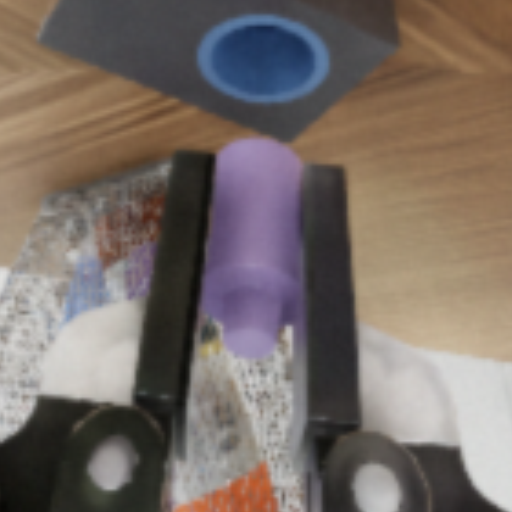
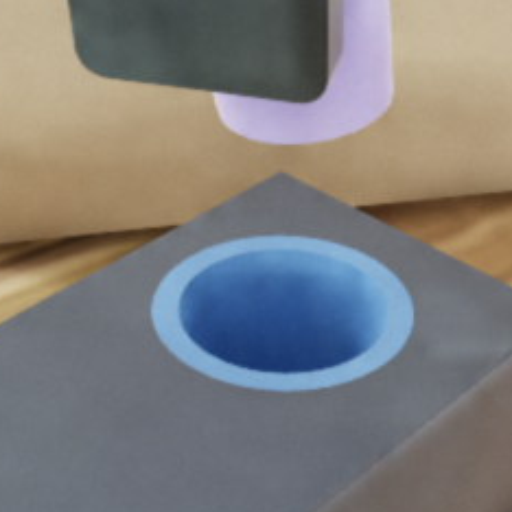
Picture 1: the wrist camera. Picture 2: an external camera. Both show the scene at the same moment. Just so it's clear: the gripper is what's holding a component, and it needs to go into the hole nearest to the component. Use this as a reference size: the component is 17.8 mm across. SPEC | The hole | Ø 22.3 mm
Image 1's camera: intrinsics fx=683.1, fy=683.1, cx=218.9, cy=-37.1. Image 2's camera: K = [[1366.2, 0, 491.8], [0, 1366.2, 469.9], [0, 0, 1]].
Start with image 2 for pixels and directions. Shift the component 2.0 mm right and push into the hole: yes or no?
No. That move goes the wrong way. Tilt the component's tail end 9° right, pivoting on its leading end. Move the component 2.0 mm left. Then guide it straight in.
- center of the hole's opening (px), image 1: (262, 61)
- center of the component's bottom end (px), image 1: (258, 168)
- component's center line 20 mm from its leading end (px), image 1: (253, 265)
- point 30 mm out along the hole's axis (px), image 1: (257, 190)
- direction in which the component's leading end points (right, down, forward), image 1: [0.09, -0.52, 0.85]
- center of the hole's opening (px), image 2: (284, 308)
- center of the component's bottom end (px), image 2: (306, 103)
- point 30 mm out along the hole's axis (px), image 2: (286, 44)
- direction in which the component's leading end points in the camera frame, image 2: [0.05, 0.74, 0.67]
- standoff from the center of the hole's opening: 24.4 mm
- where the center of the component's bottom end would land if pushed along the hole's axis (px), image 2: (303, 310)
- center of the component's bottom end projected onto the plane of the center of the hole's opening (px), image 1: (262, 68)
